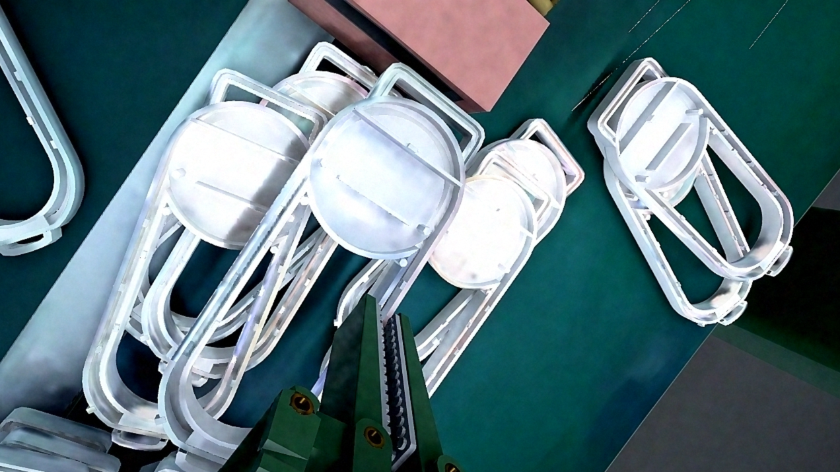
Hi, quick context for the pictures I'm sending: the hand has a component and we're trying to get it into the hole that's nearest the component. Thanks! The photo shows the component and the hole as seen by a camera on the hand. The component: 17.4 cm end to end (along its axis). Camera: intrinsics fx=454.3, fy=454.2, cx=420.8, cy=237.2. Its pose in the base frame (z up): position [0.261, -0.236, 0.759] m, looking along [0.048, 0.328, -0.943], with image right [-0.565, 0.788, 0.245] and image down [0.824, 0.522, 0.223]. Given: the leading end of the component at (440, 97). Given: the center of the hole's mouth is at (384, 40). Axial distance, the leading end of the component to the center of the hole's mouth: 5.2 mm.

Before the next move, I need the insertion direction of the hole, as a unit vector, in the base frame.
[-1.00, 0.00, 0.00]

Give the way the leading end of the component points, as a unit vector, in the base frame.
[-1.00, 0.00, -0.08]

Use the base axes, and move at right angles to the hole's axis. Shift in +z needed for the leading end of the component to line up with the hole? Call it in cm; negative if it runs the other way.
-0.6

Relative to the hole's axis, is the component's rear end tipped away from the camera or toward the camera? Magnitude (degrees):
toward, 5°

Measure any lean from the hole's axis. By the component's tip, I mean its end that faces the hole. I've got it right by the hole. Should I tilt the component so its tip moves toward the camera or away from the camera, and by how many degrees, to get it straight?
Tip toward the camera, 5°

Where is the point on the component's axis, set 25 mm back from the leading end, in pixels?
(407, 148)

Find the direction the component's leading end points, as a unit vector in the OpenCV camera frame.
[0.54, -0.84, 0.03]

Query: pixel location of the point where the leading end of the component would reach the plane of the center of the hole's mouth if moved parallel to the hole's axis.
(447, 86)

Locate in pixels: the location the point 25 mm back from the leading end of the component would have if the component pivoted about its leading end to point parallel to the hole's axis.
(405, 148)
